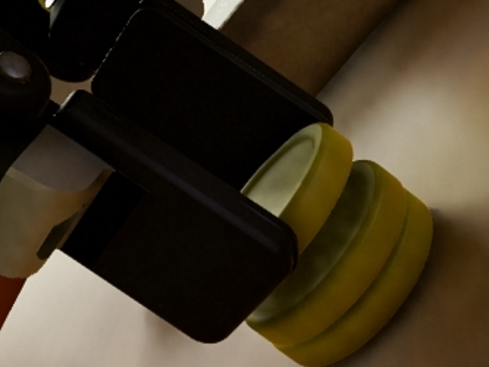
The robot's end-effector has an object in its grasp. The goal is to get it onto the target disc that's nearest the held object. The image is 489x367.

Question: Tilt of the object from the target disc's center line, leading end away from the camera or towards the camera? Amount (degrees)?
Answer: 4° towards
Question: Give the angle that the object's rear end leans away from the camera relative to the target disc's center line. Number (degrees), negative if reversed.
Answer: 4
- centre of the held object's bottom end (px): [286, 224]
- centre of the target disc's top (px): [304, 240]
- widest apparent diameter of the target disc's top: 208 px
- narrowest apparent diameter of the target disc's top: 75 px
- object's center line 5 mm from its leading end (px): [260, 205]
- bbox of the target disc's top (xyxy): [238, 157, 380, 326]
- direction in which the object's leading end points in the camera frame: [0.81, 0.59, 0.06]
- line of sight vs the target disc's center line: 69°
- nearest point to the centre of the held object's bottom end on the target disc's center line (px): [286, 226]
